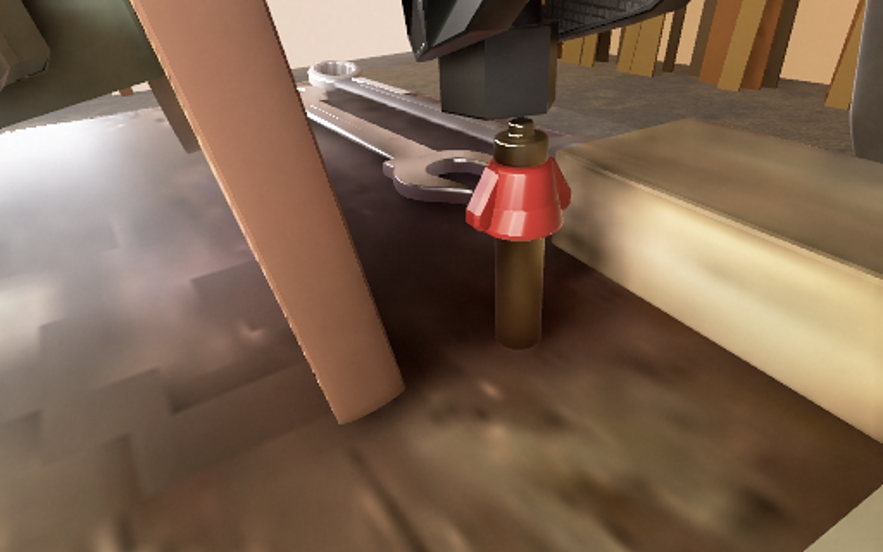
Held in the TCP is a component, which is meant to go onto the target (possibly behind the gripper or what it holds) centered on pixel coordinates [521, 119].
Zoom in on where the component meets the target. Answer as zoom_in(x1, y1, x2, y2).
zoom_in(410, 0, 590, 180)
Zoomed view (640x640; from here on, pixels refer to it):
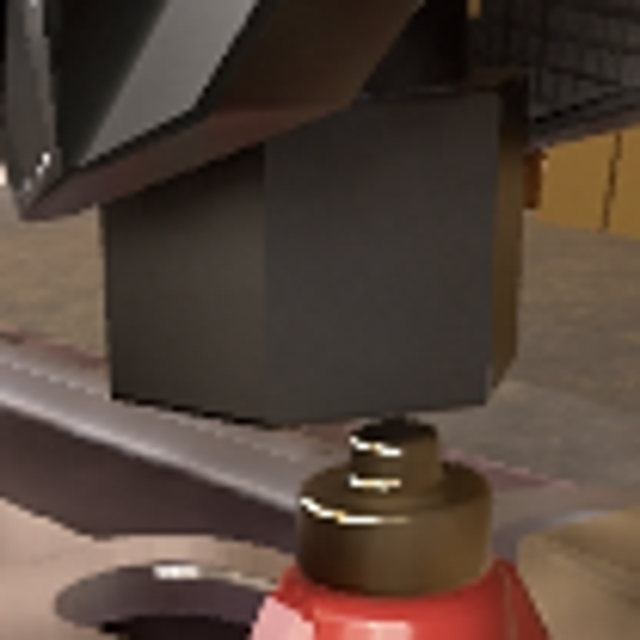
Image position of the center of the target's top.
(394, 428)
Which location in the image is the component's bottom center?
(316, 381)
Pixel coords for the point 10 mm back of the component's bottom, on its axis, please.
(316, 200)
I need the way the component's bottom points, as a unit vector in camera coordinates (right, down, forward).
[0.05, 0.88, 0.48]
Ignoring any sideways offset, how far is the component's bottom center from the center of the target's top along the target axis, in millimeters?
0.6 mm
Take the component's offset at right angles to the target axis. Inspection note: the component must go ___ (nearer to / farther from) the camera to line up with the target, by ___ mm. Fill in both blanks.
Nearer to, 8.4 mm
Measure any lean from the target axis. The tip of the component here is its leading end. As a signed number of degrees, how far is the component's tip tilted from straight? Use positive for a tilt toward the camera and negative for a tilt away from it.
+2°
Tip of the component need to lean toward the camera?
No
